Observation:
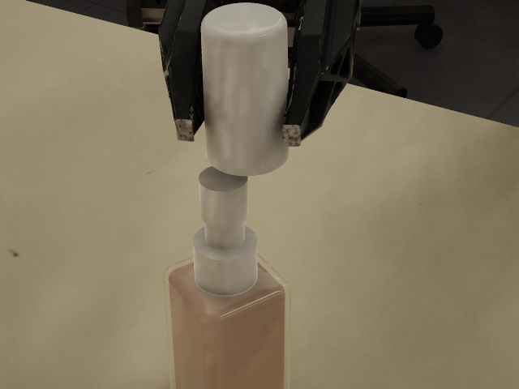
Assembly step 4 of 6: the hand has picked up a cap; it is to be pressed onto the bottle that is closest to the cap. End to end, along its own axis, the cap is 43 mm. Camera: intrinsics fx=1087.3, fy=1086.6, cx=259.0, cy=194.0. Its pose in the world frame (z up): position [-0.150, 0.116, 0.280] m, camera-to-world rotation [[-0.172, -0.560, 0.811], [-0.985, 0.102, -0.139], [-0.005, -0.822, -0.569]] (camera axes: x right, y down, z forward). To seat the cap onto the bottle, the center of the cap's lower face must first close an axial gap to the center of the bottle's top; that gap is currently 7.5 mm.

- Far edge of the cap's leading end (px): [247, 132]
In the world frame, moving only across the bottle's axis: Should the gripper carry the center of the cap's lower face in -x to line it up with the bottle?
No
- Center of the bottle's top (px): [223, 175]
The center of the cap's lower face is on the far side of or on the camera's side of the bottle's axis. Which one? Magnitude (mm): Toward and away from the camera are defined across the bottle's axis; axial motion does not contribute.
0.3 mm to the camera's side
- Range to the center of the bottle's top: 31.7 cm
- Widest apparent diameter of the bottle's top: 49 px
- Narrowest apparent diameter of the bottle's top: 27 px
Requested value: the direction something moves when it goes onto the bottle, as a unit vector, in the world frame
[0.00, 0.00, -1.00]
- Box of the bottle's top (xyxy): [198, 161, 247, 189]
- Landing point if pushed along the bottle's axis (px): [248, 175]
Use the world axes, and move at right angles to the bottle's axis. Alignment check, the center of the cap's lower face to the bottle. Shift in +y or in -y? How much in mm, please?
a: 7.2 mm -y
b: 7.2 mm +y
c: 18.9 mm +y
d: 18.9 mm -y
b
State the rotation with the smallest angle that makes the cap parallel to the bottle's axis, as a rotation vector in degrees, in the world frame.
[1, -1, 0]
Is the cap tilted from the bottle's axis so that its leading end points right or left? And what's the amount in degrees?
1° right
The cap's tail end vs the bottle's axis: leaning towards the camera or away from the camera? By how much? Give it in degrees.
0°
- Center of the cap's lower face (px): [247, 153]
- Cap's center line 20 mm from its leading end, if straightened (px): [247, 92]
